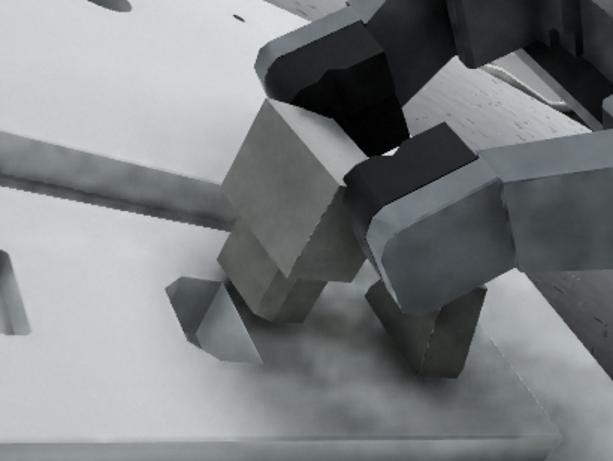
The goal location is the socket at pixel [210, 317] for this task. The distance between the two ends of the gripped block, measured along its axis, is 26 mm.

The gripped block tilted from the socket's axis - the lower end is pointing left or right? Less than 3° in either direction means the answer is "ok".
ok

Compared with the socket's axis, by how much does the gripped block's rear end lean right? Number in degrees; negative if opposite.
1

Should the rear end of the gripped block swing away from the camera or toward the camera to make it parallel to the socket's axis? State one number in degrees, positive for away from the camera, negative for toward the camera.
0

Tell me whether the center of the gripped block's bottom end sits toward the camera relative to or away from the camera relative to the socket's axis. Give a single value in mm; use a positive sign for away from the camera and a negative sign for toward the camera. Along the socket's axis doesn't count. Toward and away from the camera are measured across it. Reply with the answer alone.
9.0

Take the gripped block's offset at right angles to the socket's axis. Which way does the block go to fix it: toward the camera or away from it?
Toward the camera, 9.0 mm.
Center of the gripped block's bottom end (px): [256, 287]
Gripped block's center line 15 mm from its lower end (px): [299, 210]
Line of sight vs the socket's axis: 57°
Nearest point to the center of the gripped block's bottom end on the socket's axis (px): [217, 302]
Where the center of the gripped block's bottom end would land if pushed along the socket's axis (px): [249, 300]
